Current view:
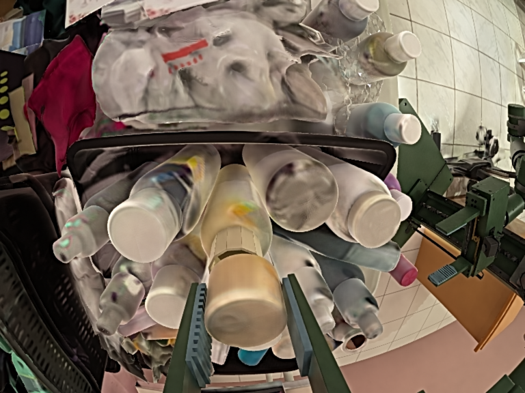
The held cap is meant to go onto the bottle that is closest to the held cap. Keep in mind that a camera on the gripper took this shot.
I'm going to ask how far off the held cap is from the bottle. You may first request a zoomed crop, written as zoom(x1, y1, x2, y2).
zoom(180, 210, 320, 350)
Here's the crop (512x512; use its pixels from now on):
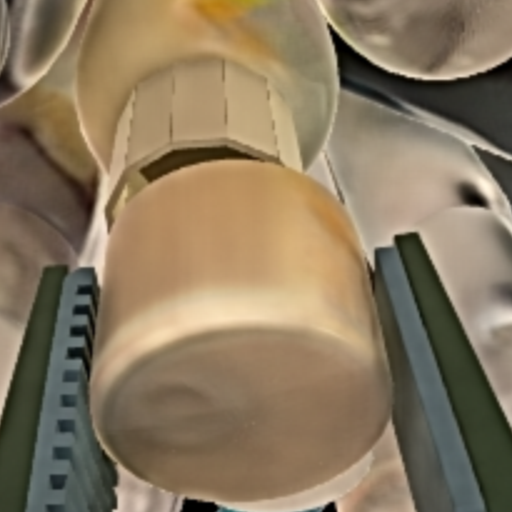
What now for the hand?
Shift the held cap 3.8 mm left and 0.7 mm closer to the camera. Then slide it straight on.
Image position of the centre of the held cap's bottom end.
[234, 264]
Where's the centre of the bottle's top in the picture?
[208, 226]
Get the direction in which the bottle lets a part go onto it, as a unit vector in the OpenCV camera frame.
[-0.11, -0.31, 0.94]
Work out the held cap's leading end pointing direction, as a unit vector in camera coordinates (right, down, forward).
[-0.11, -0.32, 0.94]
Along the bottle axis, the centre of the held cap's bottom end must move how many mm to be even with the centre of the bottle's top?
9.4 mm
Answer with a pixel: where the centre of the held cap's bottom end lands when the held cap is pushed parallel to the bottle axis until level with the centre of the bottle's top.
[232, 228]
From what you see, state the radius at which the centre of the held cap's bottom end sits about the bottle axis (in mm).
3.9 mm
